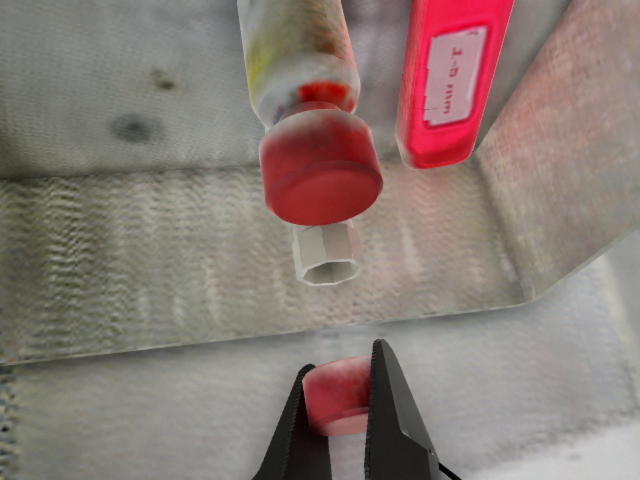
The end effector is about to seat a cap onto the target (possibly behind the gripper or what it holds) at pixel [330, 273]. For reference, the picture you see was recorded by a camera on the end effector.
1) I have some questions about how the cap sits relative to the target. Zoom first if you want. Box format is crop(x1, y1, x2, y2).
crop(180, 200, 460, 480)
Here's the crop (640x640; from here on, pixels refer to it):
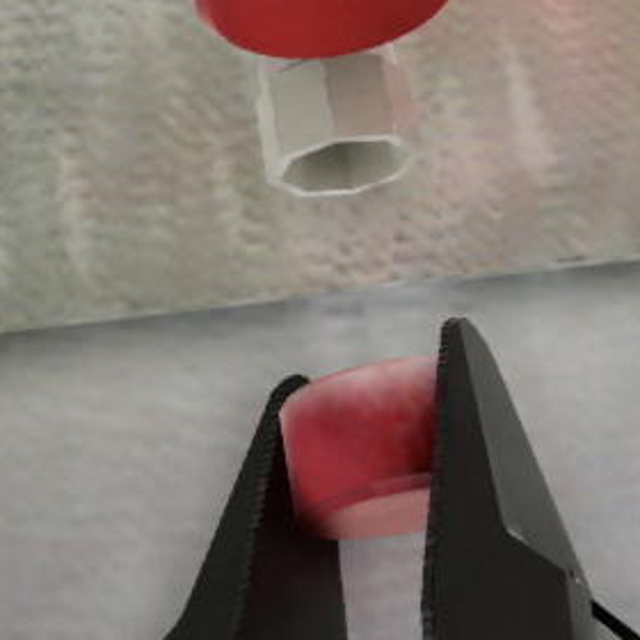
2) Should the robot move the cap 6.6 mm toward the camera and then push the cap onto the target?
No. Tilt the cap's rear end 5.2° away from the camera, pivoting on its leading end. Then make that move, and push it straight on.
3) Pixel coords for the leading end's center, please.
(382,392)
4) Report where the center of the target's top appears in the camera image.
(344,167)
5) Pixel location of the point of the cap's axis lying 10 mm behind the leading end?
(400,484)
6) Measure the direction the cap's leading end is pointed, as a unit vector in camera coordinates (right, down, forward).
[-0.16, -0.85, 0.51]
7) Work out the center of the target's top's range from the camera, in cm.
14.0 cm
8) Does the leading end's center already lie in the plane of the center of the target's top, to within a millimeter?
no
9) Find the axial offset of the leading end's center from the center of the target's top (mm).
24.2 mm
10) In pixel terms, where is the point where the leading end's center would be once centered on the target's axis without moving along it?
(381,379)
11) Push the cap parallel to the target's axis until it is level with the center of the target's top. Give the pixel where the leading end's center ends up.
(346,188)
